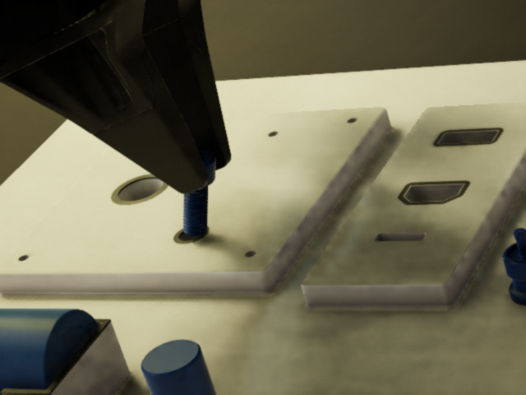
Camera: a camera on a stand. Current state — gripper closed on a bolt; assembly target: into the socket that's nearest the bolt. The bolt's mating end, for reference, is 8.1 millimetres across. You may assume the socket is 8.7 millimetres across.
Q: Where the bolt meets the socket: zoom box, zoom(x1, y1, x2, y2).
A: zoom(140, 170, 240, 270)
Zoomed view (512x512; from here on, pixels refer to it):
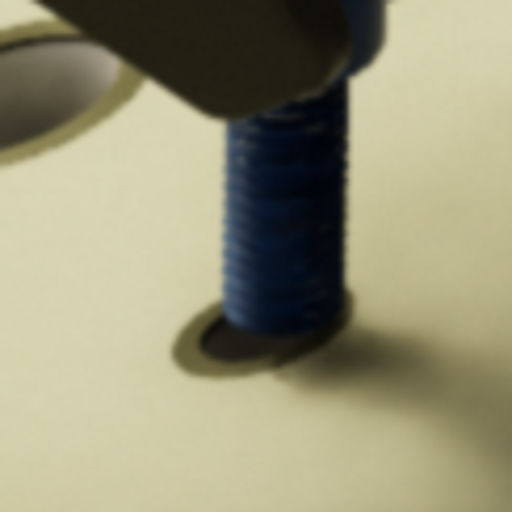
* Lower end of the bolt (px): [283, 306]
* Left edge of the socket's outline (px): [199, 348]
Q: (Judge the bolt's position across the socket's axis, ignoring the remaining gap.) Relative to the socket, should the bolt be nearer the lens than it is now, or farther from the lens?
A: Farther
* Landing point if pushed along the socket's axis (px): [295, 342]
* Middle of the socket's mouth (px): [262, 326]
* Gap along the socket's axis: 2.8 mm
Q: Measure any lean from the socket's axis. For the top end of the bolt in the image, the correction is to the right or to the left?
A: left
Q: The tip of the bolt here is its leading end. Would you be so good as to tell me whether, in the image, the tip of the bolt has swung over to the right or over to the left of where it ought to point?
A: It has swung 16° over to the left.
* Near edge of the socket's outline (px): [272, 355]
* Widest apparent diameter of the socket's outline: 133 px
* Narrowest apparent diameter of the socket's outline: 59 px
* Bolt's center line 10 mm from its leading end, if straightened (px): [239, 174]
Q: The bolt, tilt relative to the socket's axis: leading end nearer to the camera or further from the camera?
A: Further
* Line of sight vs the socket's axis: 64°
